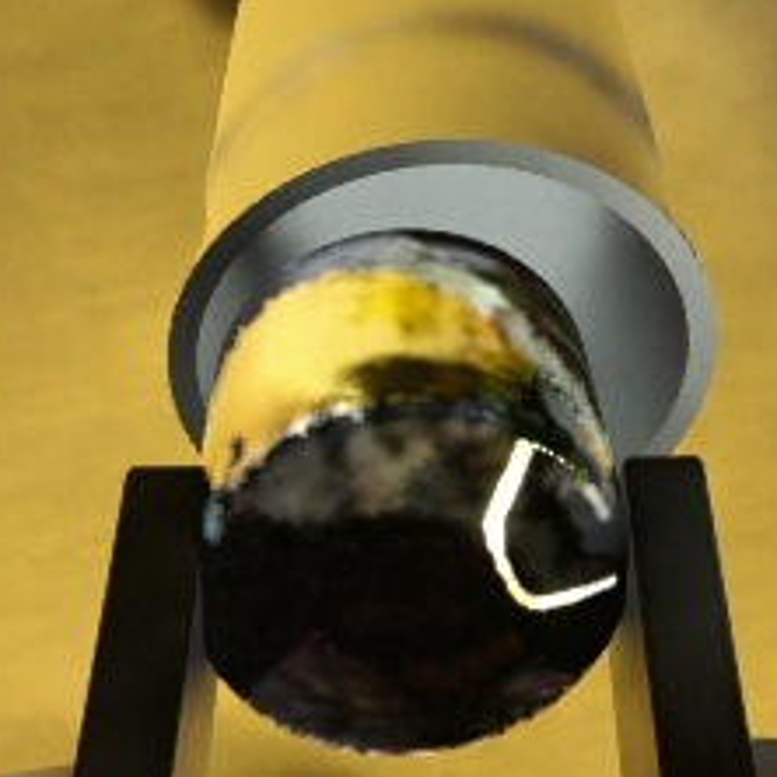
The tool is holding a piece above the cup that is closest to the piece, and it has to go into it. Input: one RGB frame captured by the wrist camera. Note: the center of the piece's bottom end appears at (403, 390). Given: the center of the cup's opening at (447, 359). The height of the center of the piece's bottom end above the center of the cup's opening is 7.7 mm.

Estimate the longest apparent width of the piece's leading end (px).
375

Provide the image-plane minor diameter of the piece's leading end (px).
312

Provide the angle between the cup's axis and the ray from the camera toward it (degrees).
42

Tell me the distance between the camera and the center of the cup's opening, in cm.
17.2 cm

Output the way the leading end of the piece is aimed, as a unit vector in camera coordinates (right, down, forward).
[-0.13, -0.39, 0.91]

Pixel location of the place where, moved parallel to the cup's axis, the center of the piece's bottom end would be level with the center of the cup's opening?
(402, 339)

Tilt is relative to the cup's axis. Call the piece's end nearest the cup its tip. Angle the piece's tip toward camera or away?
toward

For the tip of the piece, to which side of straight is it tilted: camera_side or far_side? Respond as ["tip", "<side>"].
["tip", "far_side"]

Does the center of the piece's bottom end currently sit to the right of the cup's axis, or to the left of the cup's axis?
left

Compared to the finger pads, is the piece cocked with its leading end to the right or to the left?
left

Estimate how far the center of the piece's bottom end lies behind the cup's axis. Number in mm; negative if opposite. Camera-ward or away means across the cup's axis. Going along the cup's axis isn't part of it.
-3.2

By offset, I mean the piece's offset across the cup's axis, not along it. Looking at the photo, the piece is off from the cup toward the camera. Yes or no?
Yes

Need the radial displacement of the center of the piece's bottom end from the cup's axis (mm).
5.6
